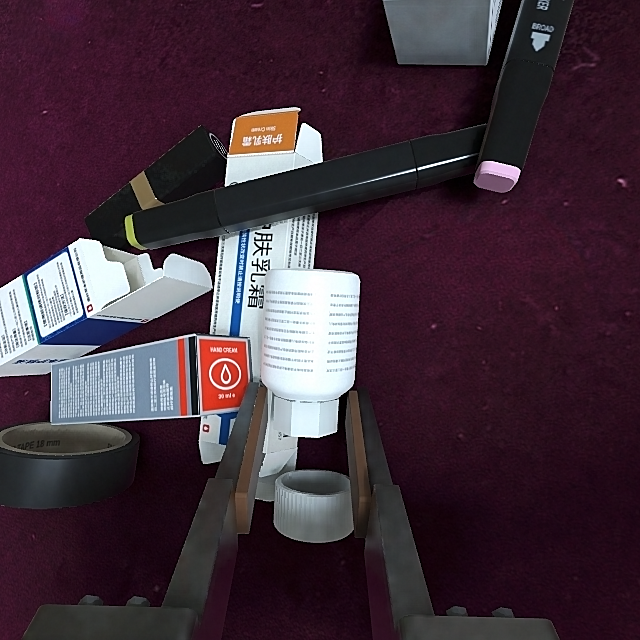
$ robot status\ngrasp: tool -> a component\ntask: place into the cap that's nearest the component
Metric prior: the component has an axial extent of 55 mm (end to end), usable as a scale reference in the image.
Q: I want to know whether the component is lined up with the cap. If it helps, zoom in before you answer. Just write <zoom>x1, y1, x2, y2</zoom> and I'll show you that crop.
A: <zoom>140, 180, 510, 550</zoom>
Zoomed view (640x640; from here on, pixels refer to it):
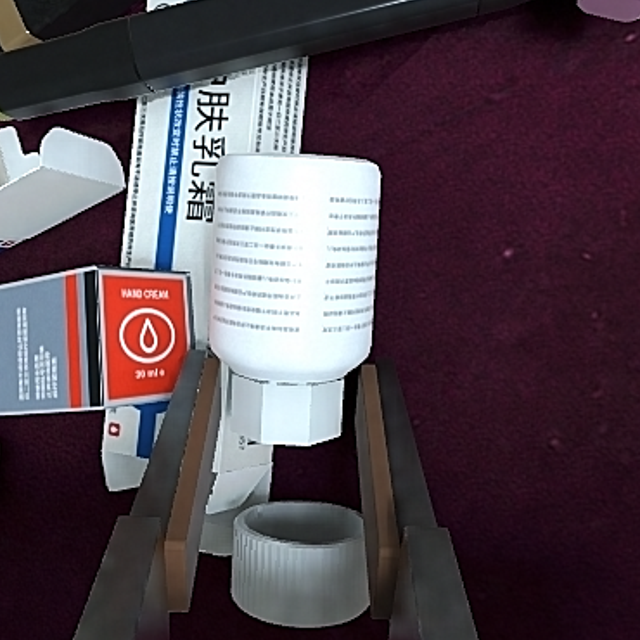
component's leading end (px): (286, 426)
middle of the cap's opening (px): (304, 520)
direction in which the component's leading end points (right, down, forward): [-0.05, 1.00, 0.07]
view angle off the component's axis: 72°
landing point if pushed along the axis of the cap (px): (281, 523)
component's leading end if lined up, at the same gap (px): (309, 425)
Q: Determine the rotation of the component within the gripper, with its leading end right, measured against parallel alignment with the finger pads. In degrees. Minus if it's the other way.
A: 0
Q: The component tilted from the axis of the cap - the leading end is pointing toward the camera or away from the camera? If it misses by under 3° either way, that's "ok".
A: away
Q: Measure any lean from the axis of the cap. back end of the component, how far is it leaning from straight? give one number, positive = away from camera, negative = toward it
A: -7°
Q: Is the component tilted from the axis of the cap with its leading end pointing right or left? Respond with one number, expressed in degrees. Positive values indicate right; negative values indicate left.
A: 0
